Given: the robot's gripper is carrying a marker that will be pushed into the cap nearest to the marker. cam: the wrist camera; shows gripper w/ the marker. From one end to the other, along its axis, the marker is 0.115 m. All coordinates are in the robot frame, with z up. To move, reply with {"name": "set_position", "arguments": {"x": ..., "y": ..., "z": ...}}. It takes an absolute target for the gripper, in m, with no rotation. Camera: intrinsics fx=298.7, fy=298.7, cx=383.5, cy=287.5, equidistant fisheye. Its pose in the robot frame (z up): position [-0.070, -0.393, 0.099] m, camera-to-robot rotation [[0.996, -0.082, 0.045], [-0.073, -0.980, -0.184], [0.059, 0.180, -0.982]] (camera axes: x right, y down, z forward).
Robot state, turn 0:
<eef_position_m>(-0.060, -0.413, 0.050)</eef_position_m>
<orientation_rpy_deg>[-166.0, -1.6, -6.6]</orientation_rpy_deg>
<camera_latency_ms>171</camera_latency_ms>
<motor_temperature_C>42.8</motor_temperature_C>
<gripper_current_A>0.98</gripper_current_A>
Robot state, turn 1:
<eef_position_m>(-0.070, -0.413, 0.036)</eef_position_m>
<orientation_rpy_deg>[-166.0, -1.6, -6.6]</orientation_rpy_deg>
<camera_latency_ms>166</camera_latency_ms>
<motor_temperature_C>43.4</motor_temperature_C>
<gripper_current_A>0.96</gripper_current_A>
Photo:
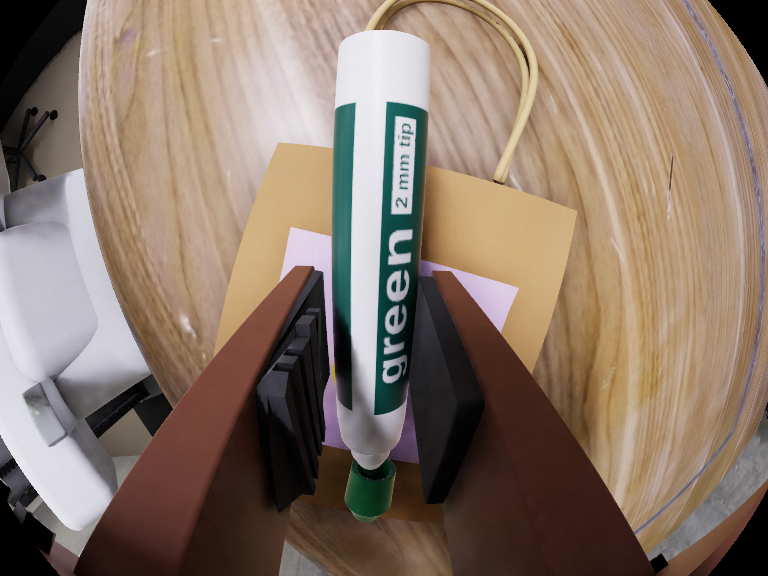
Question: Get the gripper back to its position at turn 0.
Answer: {"name": "set_position", "arguments": {"x": -0.060, "y": -0.413, "z": 0.050}}
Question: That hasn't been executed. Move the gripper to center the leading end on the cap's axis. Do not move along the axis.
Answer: {"name": "set_position", "arguments": {"x": -0.068, "y": -0.413, "z": 0.030}}
